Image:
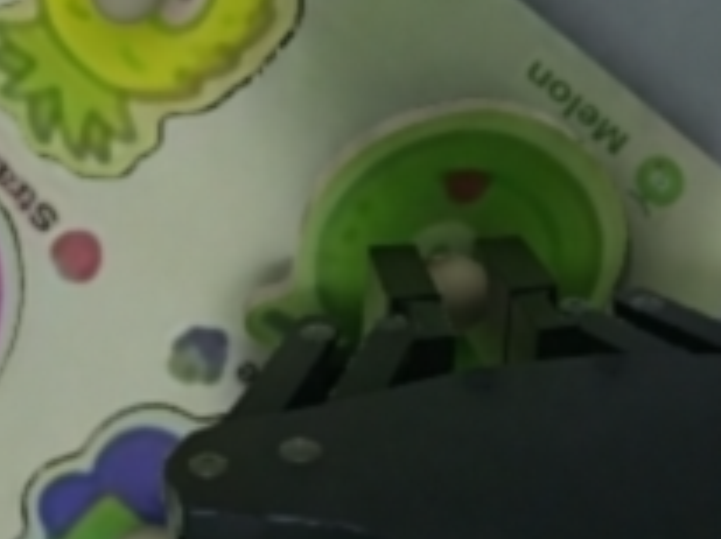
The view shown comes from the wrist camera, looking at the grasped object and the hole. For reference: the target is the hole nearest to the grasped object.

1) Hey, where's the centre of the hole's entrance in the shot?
(454,281)

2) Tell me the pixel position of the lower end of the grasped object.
(433,277)

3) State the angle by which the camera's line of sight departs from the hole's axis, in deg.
4.4°

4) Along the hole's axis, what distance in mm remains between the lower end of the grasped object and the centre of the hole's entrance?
Can't tell exactly from nearly end-on: roughly 6 to 29 mm. A side view would help.

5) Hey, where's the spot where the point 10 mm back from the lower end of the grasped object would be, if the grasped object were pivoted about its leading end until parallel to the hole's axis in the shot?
(435,280)

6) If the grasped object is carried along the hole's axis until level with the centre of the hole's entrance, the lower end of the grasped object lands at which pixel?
(429,272)

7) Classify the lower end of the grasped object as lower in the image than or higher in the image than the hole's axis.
higher

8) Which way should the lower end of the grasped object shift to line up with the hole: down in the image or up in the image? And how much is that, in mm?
down, 1.8 mm

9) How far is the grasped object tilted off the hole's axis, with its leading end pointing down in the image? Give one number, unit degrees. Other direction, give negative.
-31.5

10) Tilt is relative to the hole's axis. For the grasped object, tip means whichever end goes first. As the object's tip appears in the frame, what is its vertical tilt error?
Tip tilted up
